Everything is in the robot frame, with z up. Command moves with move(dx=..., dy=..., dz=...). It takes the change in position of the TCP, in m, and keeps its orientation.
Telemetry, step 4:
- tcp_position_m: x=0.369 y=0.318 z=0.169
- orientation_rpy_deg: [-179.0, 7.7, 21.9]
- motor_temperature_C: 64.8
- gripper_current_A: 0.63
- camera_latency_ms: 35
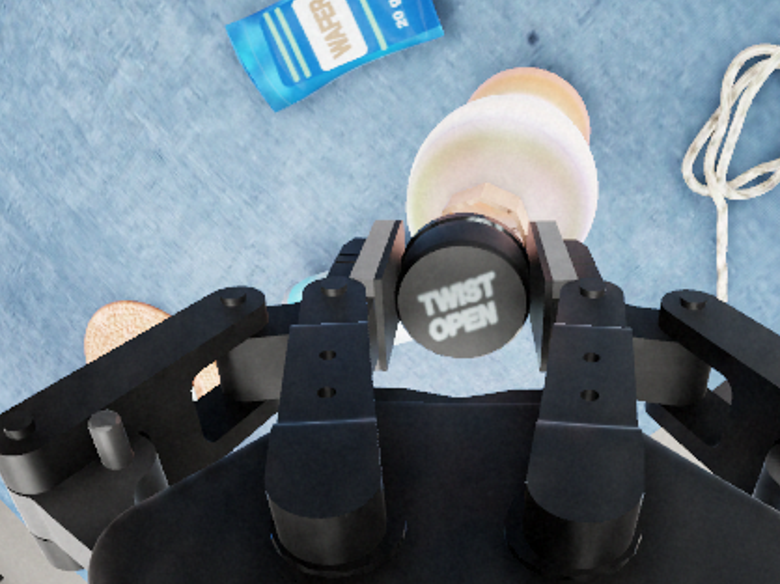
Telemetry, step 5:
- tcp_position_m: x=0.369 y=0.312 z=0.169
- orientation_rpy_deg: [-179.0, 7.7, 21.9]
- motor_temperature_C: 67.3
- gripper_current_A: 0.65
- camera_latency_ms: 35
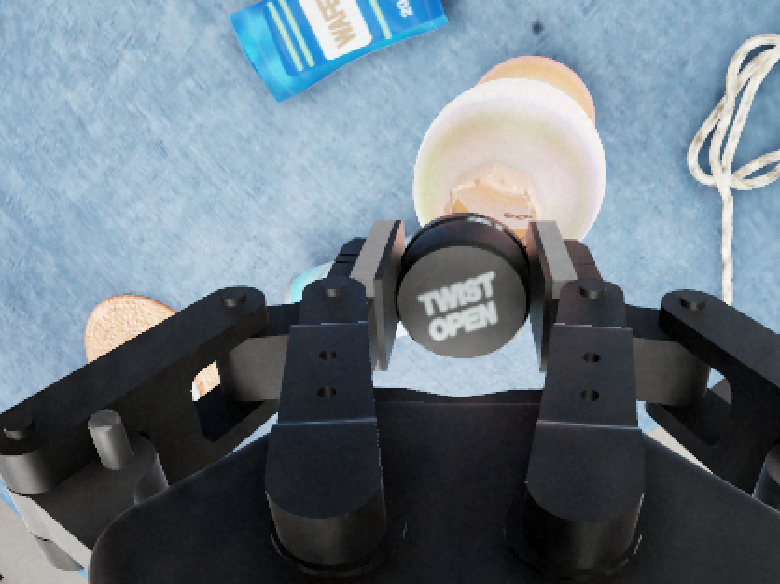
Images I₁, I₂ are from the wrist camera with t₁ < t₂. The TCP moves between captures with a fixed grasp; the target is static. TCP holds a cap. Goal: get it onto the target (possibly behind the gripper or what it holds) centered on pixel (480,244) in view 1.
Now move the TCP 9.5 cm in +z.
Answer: move(dx=0.000, dy=0.000, dz=0.095)

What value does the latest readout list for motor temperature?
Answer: 67.3 C
